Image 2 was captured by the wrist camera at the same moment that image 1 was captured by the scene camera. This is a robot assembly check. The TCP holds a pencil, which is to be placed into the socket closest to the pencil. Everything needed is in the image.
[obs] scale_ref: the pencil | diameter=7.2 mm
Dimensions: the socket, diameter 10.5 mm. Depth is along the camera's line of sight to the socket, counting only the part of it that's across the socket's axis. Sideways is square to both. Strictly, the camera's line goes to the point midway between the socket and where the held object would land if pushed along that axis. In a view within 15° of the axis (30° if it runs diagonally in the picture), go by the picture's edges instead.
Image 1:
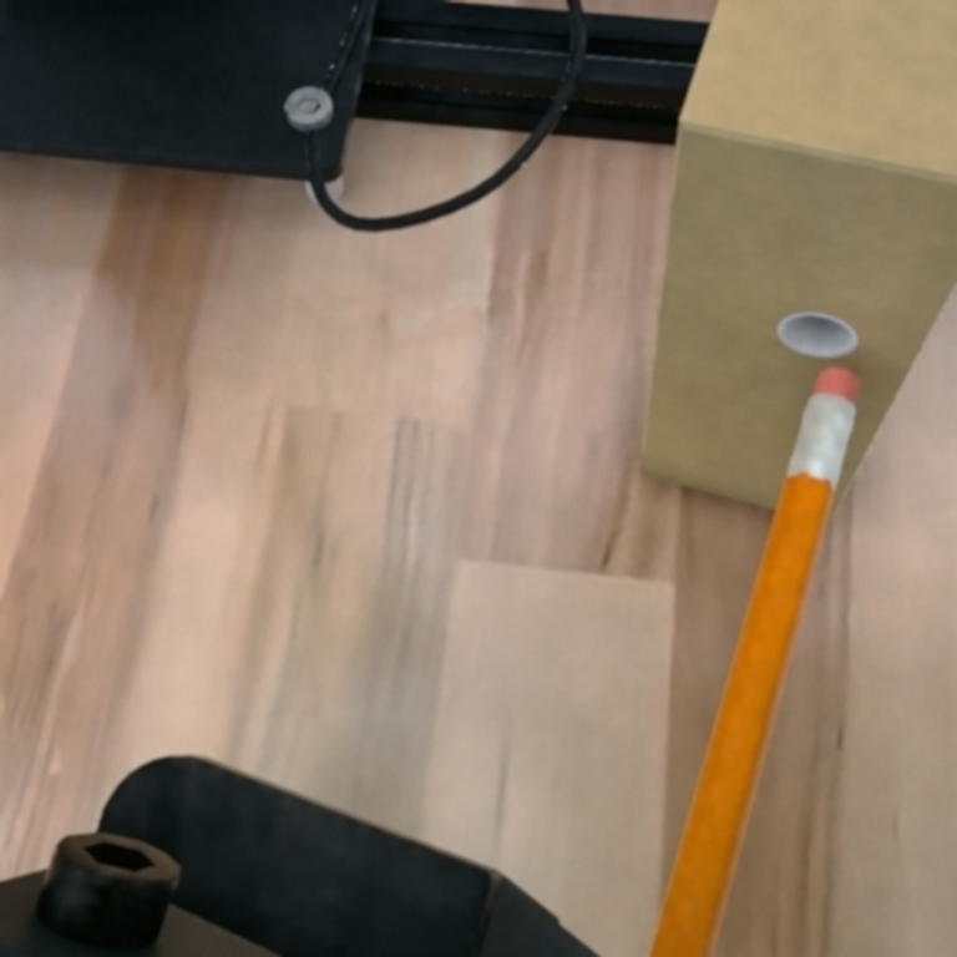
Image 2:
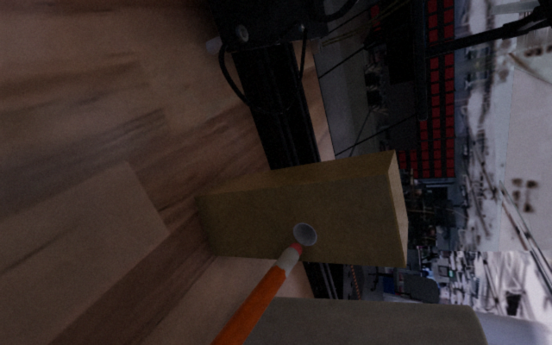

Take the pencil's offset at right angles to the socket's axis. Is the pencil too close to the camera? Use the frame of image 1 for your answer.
No.

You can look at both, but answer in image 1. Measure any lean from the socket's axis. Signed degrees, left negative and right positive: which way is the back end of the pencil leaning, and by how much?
-2°

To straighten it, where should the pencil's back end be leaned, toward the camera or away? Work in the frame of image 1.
It should be leaned away from the camera.

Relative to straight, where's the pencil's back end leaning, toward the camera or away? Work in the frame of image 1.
It's leaning toward the camera.

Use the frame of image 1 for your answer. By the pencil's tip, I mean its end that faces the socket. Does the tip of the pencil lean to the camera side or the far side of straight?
It leans to the far side, by 2°.

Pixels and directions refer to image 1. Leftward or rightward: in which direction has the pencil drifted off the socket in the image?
Rightward

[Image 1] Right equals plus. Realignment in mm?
-4.6 mm
